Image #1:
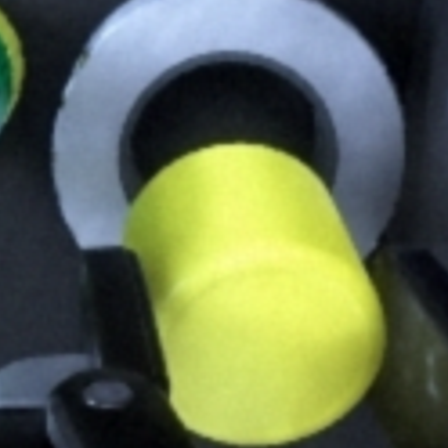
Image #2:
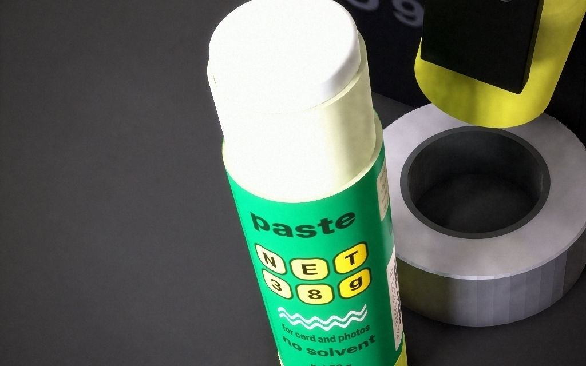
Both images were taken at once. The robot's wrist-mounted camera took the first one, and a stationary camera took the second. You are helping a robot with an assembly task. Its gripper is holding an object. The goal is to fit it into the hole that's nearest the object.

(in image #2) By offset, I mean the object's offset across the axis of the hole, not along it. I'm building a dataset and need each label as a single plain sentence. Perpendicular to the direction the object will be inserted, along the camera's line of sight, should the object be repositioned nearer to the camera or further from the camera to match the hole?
It should be repositioned further from the camera.
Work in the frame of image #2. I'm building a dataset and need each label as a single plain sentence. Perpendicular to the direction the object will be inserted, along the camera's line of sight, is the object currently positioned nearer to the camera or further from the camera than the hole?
It is positioned nearer to the camera.
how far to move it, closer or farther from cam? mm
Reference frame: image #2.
farther, 2.3 mm
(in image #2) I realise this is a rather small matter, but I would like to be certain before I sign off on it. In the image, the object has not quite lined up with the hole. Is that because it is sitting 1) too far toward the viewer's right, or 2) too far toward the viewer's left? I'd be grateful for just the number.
1
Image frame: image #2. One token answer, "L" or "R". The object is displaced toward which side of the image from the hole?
R
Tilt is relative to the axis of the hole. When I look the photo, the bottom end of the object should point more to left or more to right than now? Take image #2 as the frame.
right
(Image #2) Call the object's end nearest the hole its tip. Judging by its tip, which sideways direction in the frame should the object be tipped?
Right
